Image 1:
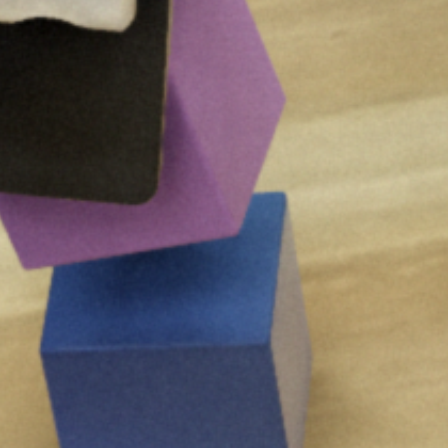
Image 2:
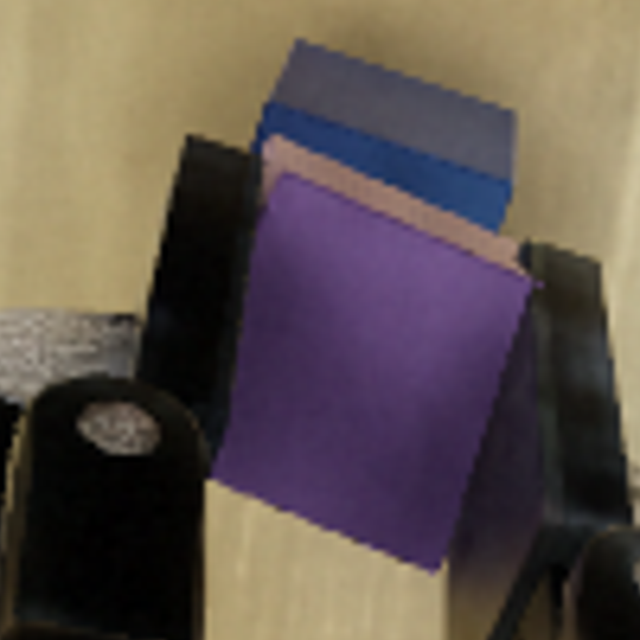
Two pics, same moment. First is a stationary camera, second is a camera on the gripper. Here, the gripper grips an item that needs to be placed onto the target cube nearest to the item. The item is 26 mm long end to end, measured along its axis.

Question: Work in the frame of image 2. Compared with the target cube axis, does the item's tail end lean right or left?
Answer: Right
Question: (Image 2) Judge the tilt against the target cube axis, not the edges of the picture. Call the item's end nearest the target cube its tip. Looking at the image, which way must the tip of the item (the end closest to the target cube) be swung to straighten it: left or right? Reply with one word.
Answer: right
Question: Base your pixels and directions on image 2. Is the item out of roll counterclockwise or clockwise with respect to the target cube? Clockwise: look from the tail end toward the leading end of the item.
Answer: Clockwise
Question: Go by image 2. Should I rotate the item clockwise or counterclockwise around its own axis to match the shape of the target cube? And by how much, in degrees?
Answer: 7° counterclockwise
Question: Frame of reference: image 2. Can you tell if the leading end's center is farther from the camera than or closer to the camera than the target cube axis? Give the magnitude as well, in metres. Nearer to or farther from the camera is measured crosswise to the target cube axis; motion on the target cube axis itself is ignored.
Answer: 0.001 m farther
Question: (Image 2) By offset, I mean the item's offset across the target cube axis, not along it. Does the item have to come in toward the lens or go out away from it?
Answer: in
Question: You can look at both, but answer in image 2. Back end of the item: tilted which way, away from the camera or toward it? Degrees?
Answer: Toward the camera, 13°
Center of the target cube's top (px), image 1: x=163, y=268
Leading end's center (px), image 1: x=157, y=186
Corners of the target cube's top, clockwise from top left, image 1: x=62, y=198, x=288, y=187, x=270, y=341, x=35, y=350
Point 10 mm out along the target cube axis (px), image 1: x=151, y=199
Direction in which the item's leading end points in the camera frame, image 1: [0.35, 0.79, 0.51]
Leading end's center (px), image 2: x=338, y=313
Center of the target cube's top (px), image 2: x=350, y=260
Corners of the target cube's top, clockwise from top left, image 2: x=264, y=98, x=519, y=184, x=432, y=414, x=188, y=332
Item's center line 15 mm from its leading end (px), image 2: x=351, y=348
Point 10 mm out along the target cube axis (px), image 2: x=341, y=297
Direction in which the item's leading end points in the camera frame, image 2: [-0.07, -0.13, 0.99]
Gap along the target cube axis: 0.012 m
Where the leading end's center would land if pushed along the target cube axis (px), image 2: x=349, y=268
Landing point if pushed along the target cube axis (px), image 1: x=171, y=266
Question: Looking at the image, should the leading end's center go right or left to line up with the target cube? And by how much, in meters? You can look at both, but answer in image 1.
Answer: 0.001 m left
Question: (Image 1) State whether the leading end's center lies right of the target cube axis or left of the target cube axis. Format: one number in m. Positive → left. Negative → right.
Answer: -0.001
